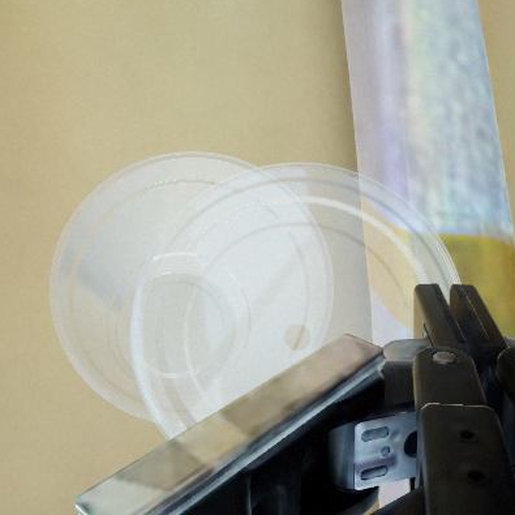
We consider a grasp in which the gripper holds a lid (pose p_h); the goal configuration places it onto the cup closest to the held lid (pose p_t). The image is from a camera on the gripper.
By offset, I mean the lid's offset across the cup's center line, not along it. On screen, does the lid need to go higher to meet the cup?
Yes
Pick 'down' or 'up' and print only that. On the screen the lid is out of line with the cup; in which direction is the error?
down
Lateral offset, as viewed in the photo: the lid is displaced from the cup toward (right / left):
Right
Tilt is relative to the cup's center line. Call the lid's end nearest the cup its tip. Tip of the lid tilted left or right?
Right
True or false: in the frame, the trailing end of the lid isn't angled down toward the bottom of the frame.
False
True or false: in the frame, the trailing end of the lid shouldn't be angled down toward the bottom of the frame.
True
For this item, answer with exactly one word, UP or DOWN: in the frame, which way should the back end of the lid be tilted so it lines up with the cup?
UP
